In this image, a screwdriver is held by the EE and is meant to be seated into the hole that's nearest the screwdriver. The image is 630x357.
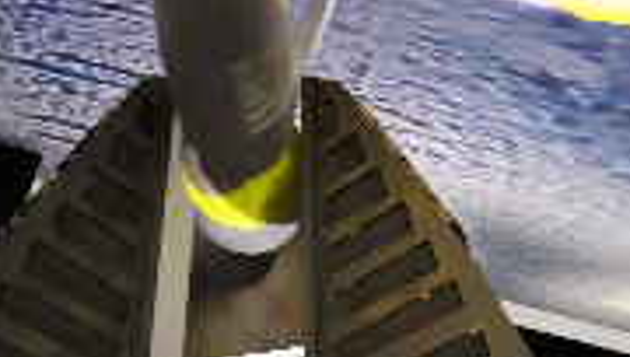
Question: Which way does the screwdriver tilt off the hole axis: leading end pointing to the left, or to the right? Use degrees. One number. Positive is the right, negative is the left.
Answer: 5
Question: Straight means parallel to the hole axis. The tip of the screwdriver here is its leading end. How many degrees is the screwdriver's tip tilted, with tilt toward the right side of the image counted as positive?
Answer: 5°
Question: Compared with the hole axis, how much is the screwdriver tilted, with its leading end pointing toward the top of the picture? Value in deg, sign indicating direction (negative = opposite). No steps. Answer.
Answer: -1
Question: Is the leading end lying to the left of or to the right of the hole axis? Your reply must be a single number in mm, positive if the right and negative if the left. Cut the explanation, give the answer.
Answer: 3.6
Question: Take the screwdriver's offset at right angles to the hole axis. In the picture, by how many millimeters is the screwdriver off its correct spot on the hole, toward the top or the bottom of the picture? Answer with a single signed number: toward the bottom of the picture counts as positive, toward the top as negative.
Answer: -2.4 mm
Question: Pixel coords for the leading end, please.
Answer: [248, 202]
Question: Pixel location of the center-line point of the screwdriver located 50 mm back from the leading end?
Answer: [227, 42]
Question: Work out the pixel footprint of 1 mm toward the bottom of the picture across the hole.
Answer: 7.3
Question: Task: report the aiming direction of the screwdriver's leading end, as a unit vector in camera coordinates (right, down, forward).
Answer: [-0.02, 0.52, 0.86]
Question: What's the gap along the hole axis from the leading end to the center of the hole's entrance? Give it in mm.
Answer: Can't tell exactly when looking along the axis: probably 2 to 18 mm. A side view would settle it.
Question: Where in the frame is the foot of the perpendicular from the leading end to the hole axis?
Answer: [220, 219]
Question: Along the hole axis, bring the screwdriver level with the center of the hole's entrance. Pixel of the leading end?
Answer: [246, 214]
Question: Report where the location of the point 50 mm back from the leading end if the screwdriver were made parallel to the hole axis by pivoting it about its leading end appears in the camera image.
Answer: [276, 56]
